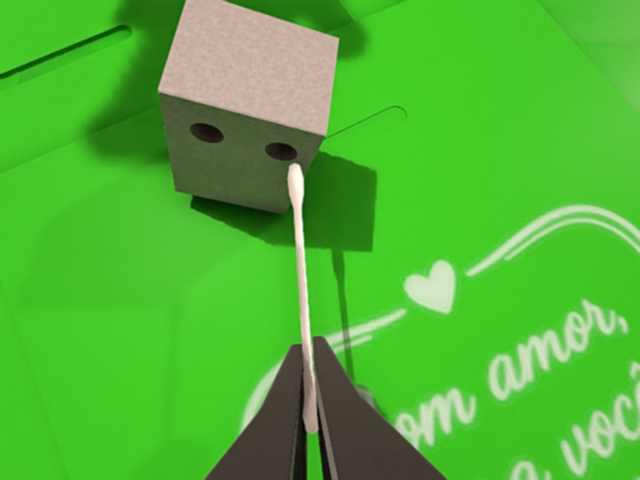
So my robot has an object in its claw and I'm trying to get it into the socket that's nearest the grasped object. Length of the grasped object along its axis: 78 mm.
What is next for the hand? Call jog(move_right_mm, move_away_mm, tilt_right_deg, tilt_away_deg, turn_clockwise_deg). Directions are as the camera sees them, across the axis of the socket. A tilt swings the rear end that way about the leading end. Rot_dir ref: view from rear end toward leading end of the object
jog(-4.7, -2.6, -11, 1, 0)
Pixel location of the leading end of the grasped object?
(294, 163)
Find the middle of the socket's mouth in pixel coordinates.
(281, 151)
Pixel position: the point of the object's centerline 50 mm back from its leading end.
(305, 322)
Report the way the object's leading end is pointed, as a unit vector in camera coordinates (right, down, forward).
[-0.08, -0.94, 0.32]
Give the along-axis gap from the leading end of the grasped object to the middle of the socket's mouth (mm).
1.5 mm
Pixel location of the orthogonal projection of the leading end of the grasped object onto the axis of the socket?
(280, 156)
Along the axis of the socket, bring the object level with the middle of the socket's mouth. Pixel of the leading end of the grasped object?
(295, 158)
